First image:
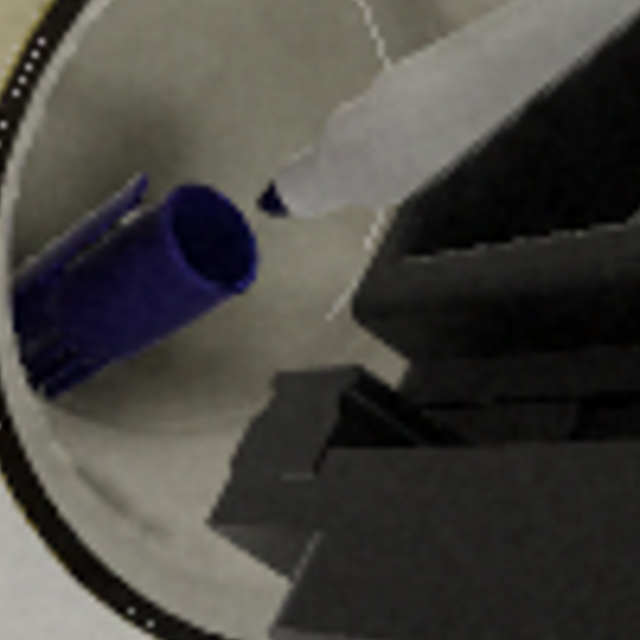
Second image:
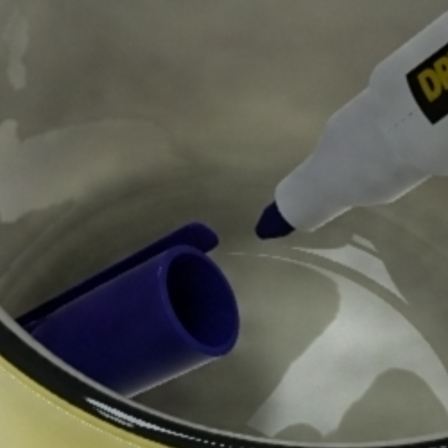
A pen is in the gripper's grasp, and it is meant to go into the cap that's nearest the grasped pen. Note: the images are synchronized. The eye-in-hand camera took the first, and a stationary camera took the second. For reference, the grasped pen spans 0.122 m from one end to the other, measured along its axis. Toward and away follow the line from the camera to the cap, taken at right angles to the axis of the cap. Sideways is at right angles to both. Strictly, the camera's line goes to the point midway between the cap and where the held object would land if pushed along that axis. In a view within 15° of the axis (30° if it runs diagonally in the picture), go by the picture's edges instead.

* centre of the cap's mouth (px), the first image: (212, 237)
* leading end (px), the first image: (261, 207)
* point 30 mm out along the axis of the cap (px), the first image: (373, 129)
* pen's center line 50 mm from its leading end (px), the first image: (558, 61)
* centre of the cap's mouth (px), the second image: (201, 299)
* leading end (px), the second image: (258, 234)
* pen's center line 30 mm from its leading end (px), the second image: (428, 110)
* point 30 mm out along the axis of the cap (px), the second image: (388, 208)
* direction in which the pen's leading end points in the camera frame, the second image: [-0.52, 0.37, 0.77]
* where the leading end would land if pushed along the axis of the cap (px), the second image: (181, 273)
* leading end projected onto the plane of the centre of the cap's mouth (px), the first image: (194, 252)
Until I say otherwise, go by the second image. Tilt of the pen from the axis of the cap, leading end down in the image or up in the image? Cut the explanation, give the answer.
down
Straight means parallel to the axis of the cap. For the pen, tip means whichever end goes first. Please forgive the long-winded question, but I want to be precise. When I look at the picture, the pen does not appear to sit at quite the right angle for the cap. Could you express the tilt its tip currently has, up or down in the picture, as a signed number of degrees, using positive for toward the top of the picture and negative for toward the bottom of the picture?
-7°
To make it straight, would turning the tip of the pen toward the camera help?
Yes
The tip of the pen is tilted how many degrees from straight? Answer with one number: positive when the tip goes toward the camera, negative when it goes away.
-7°
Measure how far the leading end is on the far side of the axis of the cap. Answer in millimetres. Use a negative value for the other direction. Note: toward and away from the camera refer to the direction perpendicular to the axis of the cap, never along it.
-1.4
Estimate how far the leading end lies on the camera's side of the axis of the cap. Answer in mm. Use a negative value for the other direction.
+1.4
